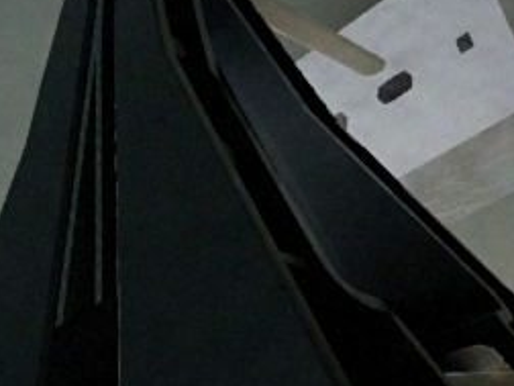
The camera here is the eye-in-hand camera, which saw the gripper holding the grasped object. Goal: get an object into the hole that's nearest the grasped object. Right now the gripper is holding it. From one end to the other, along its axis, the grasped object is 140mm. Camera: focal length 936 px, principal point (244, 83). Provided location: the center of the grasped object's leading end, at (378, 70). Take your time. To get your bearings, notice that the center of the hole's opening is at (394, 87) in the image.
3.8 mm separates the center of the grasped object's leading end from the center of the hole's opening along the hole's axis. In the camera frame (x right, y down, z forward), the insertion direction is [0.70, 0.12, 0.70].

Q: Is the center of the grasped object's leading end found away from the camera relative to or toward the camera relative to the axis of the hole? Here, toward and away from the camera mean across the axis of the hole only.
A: Away
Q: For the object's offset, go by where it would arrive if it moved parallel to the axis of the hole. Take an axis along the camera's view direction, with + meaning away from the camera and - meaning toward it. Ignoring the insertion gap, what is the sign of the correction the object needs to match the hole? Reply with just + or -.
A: -
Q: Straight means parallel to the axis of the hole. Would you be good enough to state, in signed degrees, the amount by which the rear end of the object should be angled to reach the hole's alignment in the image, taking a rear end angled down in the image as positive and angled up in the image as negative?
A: +8°
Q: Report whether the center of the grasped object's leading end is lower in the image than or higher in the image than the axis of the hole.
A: Higher
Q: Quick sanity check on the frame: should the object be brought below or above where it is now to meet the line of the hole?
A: Below
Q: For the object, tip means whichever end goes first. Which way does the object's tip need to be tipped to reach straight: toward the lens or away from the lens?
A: Toward the lens, by 8°.
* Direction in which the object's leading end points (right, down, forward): [0.56, 0.24, 0.79]
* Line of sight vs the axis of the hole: 36°
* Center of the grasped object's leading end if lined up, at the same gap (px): (383, 85)
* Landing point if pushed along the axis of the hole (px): (389, 73)
